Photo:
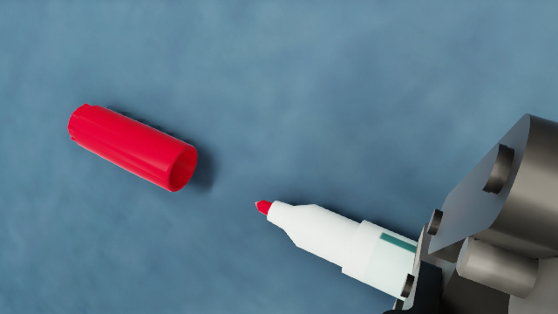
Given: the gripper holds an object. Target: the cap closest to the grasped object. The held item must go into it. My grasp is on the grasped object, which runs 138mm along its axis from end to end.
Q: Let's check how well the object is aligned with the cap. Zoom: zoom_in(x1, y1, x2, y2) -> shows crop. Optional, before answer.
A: zoom_in(120, 104, 330, 314)
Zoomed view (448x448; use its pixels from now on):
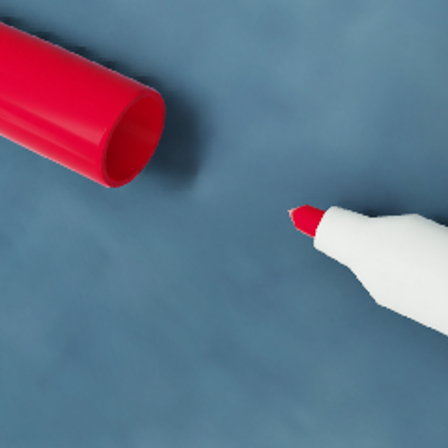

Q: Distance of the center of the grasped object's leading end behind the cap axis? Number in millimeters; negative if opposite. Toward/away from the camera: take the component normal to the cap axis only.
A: 2.0

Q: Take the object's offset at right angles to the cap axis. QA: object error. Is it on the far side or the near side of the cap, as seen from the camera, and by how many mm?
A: Far side, 2.0 mm

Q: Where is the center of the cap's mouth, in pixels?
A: x=134, y=139

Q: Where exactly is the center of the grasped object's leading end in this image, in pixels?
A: x=288, y=210

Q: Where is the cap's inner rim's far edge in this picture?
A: x=152, y=148

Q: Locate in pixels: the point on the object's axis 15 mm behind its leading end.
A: x=376, y=249

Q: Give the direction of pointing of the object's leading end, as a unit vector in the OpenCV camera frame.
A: [-0.87, -0.35, 0.34]

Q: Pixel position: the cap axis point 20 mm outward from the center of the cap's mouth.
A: x=242, y=190

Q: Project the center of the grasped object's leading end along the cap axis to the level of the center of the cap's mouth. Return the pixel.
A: x=139, y=141
